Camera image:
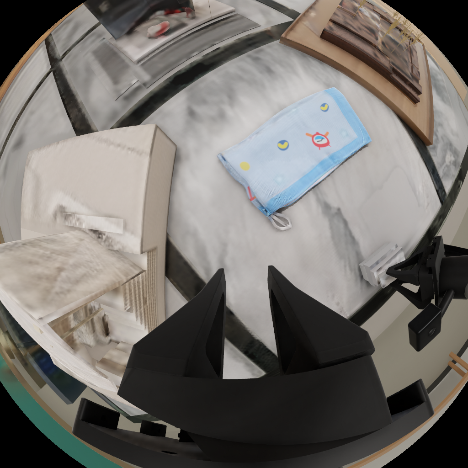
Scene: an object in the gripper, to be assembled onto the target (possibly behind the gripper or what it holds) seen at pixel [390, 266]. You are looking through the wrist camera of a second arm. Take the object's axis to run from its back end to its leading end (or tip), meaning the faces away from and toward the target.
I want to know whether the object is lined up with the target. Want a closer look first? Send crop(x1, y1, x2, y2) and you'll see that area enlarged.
crop(340, 230, 440, 330)
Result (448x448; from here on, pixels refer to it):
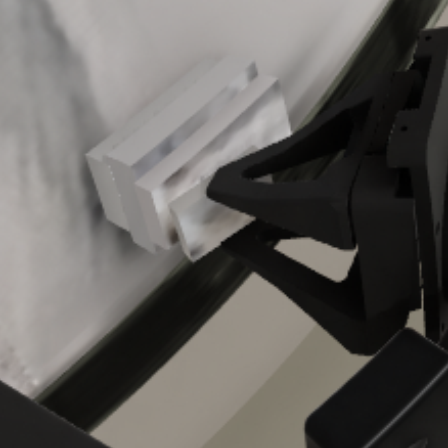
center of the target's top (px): (226, 163)
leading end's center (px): (219, 199)
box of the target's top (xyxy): [150, 77, 292, 251]
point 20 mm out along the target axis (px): (259, 176)
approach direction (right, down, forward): [0.04, -0.10, 0.99]
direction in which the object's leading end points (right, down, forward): [0.26, -0.22, 0.94]
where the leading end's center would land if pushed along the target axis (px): (208, 194)
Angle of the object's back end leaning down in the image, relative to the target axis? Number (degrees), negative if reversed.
+10.7
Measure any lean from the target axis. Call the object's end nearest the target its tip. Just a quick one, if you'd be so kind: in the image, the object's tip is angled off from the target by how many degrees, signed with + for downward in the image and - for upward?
-10.7°
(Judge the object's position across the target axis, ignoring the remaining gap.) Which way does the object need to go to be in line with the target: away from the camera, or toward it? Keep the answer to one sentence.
It needs to go away from the camera.
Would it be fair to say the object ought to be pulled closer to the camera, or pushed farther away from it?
pushed
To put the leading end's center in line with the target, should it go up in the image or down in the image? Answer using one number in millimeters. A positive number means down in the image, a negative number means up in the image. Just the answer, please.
-13.8
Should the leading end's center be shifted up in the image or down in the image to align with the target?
up
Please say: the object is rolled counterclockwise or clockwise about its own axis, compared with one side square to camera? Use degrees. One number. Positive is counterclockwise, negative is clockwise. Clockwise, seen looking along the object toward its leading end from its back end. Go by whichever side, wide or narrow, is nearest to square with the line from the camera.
-23.1
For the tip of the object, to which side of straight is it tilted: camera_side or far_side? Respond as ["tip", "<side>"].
["tip", "far_side"]
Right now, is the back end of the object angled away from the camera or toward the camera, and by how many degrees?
Toward the camera, 10.1 degrees
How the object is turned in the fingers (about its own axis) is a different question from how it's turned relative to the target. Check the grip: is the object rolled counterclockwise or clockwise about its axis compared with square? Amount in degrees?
1.2° counterclockwise
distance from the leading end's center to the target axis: 14.5 mm
